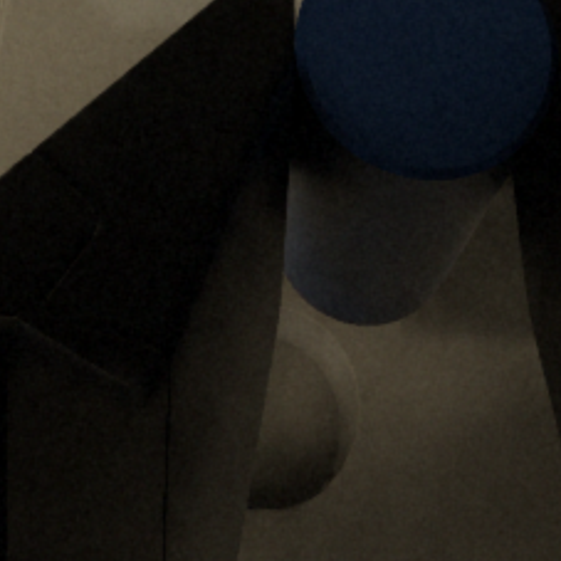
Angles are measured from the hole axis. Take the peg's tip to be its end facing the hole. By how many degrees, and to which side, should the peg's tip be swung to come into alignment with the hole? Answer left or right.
3 degrees, left
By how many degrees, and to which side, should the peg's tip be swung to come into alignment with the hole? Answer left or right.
3 degrees, left
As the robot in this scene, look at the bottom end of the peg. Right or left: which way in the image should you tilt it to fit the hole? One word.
left
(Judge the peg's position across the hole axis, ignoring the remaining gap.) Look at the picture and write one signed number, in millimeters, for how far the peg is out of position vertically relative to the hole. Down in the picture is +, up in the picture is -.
-11.6 mm
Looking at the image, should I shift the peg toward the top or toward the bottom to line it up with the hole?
Shift it toward the bottom of the image.
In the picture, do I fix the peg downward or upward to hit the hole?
Fix it downward in the picture.
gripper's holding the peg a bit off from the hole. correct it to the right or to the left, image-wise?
to the left
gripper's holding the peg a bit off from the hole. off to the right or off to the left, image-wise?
to the right
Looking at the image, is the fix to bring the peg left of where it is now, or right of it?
The fix is to bring it left.
